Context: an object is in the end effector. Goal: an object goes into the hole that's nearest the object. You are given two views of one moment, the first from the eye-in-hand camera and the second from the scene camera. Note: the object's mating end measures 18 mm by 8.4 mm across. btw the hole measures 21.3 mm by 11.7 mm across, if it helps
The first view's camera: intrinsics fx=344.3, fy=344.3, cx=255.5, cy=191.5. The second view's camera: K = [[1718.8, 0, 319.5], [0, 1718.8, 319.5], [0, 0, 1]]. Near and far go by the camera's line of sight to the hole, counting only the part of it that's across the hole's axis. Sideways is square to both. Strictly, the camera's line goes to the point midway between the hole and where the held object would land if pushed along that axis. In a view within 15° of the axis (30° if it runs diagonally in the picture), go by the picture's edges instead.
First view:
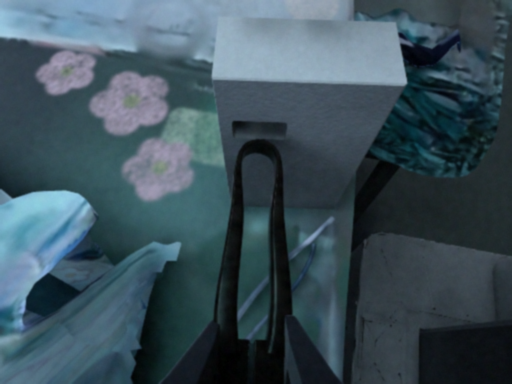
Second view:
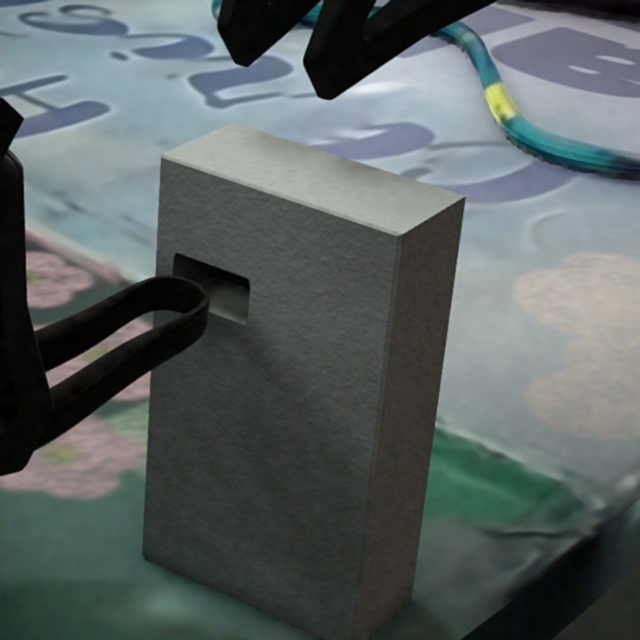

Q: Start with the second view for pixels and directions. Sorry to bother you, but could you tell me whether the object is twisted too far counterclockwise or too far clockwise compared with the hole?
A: Clockwise

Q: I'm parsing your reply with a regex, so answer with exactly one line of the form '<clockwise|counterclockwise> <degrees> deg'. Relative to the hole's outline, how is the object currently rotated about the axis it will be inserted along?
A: clockwise 6 deg

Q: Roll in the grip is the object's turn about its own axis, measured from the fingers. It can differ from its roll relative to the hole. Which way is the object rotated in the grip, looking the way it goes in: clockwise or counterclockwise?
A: clockwise

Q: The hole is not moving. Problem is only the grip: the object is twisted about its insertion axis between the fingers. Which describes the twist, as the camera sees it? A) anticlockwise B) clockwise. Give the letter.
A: B

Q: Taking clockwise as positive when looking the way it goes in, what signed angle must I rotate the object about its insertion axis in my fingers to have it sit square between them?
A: -7°
